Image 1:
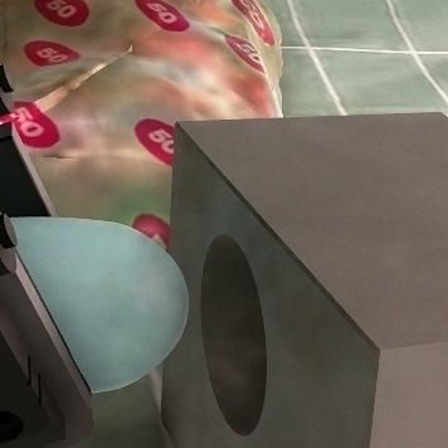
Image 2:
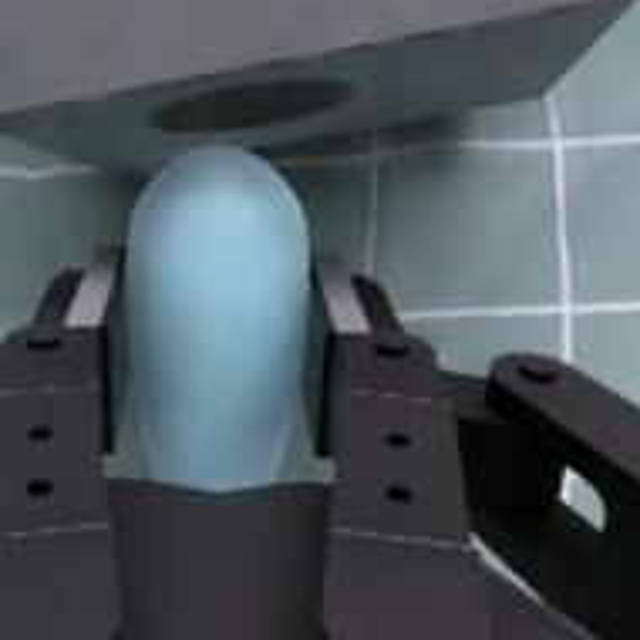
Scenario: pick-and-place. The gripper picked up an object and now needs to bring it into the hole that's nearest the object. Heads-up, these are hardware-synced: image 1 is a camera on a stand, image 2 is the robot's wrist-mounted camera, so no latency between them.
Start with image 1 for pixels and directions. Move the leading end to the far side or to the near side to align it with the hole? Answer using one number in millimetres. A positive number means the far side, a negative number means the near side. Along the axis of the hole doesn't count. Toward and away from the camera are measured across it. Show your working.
Image 1: leading end at [187, 303], hole at [231, 334]
Image 2: leading end at [218, 147], hole at [252, 108]
Let g be the gap along the axis, d the offset away from image 1's camera, and s the offset downward in image 1
s ≈ -6.5 mm
In image 1 it looks 7.1 mm out along the axis: 0.95 g + 0.3 d = 7.1
In image 2 it looks -6.7 mm across the axis (right is positive): -0.82 d + 0.57 s = -6.7
Solving: g = 6.3 mm, d = 3.7 mm
Answer: -3.7
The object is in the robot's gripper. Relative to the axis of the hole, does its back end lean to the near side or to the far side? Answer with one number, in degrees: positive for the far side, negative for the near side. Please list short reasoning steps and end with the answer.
If it were straight, the object would be seen about 74° from end-on
It's seen about 81° from end-on
Its back end leans 81 - 74 = 7° to the far side, so its leading end points to the near side
Answer: 7
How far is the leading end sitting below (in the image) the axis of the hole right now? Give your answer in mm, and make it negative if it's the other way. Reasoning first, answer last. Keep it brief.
Leading end at [187, 303], hole at [231, 334]
Gap along the axis ≈ 6.3 mm
Pushed straight in, it lands at [221, 299]
Its miss has a component of 36.0 px toward the top of the picture
Scale that way ≈ 5.54 px/mm
Offset = 36.0 / 5.54 = 6.5 mm
Answer: -6.5
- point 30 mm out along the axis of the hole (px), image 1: [58, 355]
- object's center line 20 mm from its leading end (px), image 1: [71, 305]
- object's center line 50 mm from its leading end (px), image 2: [216, 436]
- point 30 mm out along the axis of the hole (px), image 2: [275, 277]
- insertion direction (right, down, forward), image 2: [-0.14, -0.99, 0.00]
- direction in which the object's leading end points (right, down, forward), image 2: [0.01, -1.00, 0.00]
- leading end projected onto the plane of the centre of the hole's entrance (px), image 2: [213, 110]
